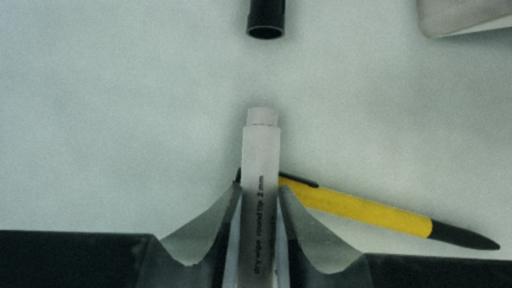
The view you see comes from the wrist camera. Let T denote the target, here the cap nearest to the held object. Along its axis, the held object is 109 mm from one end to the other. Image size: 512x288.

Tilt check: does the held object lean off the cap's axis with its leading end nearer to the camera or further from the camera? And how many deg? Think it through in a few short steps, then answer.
If it were straight, the held object would be seen about 81° from end-on
It's seen about 75° from end-on
Its back end leans 81 - 75 = 6° nearer to the camera, so its leading end points further from the camera
Answer: Further, 6 deg
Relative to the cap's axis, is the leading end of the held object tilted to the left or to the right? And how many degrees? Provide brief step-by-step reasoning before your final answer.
Leading end at (264, 98)
50 mm back along its center line: (258, 217)
If it were straight, that would be at (259, 215)
The difference has a component of 1.0 px to the left
At about 2.39 px/mm, that's 1.0 / 2.39 = 0.4 mm
Its back end leans asin(0.4 / 50) = 0° that way
Answer: 0 deg
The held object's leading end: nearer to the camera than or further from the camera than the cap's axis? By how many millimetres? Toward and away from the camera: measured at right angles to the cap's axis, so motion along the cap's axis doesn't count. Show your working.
Leading end at (264, 98), cap at (265, 33)
Gap along the axis ≈ 26.7 mm
Pushed straight in, it lands at (266, 37)
Its miss has a component of 3.7 px further from the camera
Scale that way ≈ 0.81 px/mm
Offset = 3.7 / 0.81 = 4.6 mm
Answer: Further, 4.6 mm
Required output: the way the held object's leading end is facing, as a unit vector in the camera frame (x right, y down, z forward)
[0.05, -0.99, 0.13]
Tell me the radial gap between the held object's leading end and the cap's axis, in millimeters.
4.6 mm
